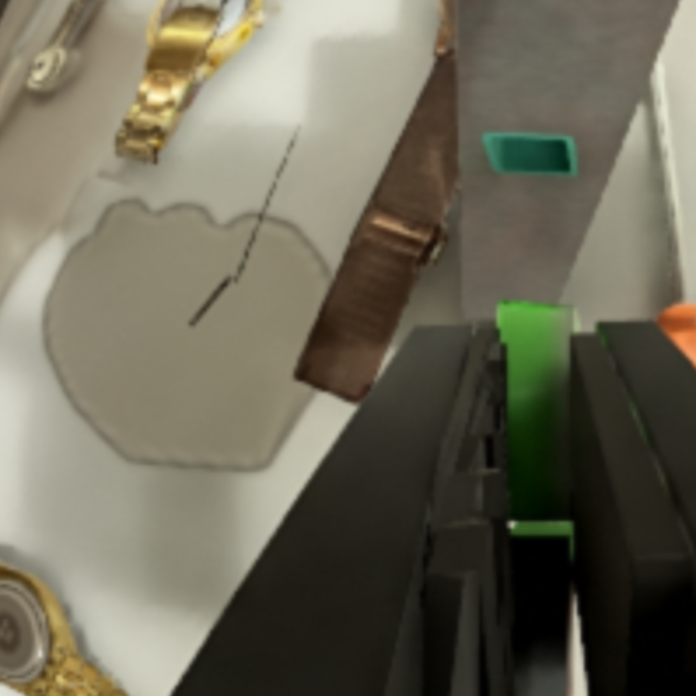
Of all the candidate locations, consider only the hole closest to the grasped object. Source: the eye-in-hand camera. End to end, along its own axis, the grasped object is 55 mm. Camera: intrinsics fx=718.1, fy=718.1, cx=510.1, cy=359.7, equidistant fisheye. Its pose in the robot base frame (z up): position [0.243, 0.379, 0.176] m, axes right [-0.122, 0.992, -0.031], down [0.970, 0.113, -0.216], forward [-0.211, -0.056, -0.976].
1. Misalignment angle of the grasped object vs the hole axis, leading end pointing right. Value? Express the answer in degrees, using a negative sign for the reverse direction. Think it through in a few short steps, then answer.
Leading end at (540, 306)
30 mm back along its center line: (539, 562)
If it were straight, that would be at (540, 562)
The difference has a component of 1.3 px left
At about 8.84 px/mm, that's 1.3 / 8.84 = 0.1 mm
Its rear end leans asin(0.1 / 30) = 0° that way
=> 0

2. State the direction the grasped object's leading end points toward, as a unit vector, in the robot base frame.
[-0.99, -0.11, 0.00]

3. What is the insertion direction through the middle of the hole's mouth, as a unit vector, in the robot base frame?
[-0.99, -0.12, 0.00]

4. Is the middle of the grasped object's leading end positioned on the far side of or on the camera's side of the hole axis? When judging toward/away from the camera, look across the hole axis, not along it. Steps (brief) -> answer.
Leading end at (540, 306), hole at (532, 155)
Gap along the axis ≈ 24.2 mm
Pushed straight in, it lands at (538, 130)
Its miss has a component of 25.0 px towards the camera
Scale that way ≈ 3.61 px/mm
Offset = 25.0 / 3.61 = 6.9 mm
=> camera's side

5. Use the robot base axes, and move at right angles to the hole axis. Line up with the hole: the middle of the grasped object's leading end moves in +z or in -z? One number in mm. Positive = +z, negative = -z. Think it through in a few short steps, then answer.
Move right ≈ -0.8 mm, along [-0.12, 0.99, 0.01]
Move away from the camera ≈ 6.9 mm, along [0.00, 0.01, -1.00]
z: -0.8 × 0.01 + 6.9 × -1.0 = -6.9 mm
=> -6.9

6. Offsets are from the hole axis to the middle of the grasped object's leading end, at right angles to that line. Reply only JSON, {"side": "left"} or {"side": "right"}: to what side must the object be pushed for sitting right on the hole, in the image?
{"side": "left"}

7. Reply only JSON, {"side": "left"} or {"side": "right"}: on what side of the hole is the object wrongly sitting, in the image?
{"side": "right"}

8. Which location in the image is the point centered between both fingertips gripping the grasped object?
(536, 448)

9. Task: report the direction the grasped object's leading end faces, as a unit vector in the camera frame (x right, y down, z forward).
[0.01, -0.98, 0.22]

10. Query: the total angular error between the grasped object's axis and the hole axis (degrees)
0 degrees
